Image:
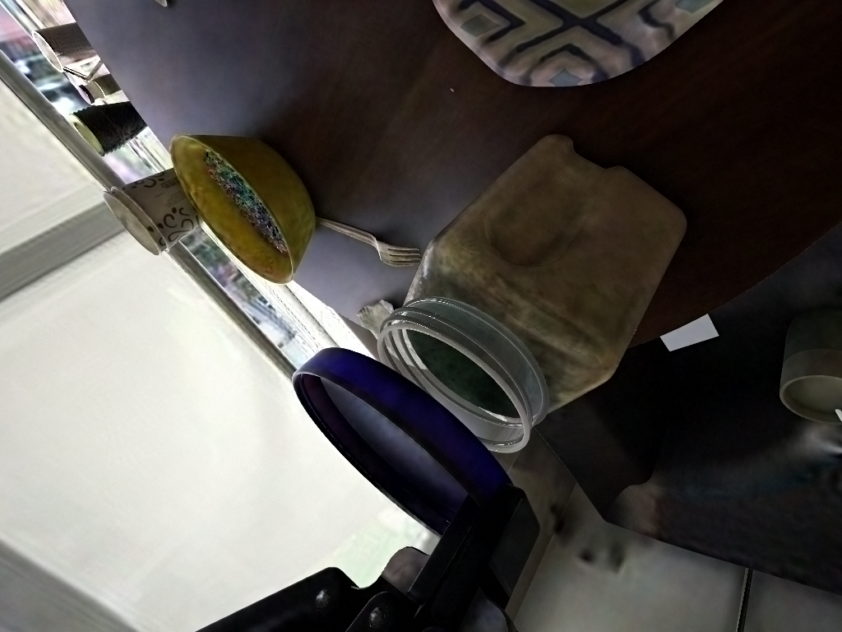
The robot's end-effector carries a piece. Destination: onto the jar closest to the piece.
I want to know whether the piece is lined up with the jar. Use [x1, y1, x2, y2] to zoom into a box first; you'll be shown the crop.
[280, 202, 710, 632]
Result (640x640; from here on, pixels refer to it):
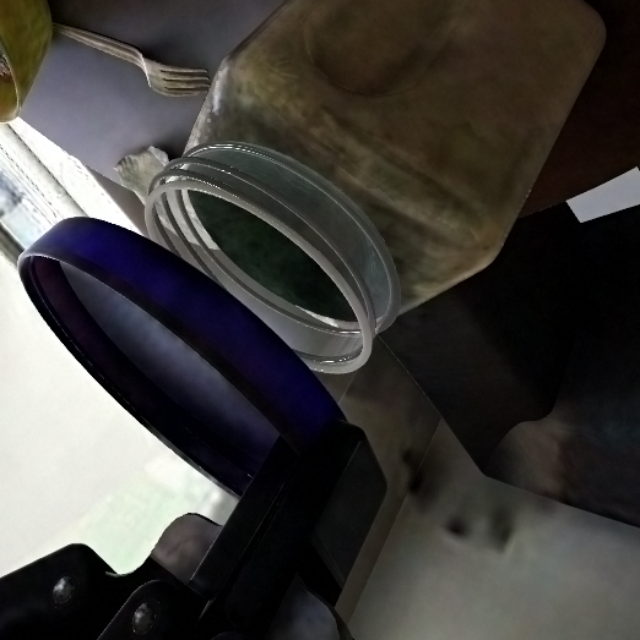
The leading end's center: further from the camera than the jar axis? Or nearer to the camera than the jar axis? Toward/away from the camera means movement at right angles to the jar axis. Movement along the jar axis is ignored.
Nearer
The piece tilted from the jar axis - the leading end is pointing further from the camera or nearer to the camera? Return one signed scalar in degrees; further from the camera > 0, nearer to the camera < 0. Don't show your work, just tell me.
0
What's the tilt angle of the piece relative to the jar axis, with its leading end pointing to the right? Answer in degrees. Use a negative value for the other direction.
1
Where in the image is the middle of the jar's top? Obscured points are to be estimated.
[246, 285]
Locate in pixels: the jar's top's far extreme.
[219, 321]
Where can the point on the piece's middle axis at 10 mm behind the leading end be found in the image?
[169, 387]
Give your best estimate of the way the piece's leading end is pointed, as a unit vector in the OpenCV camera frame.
[0.60, -0.63, 0.50]
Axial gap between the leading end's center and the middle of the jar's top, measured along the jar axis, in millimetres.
33.2 mm
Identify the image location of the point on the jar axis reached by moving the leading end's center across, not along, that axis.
[182, 370]
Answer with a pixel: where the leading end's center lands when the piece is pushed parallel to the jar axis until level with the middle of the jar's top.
[262, 265]
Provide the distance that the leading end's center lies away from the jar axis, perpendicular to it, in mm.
18.7 mm
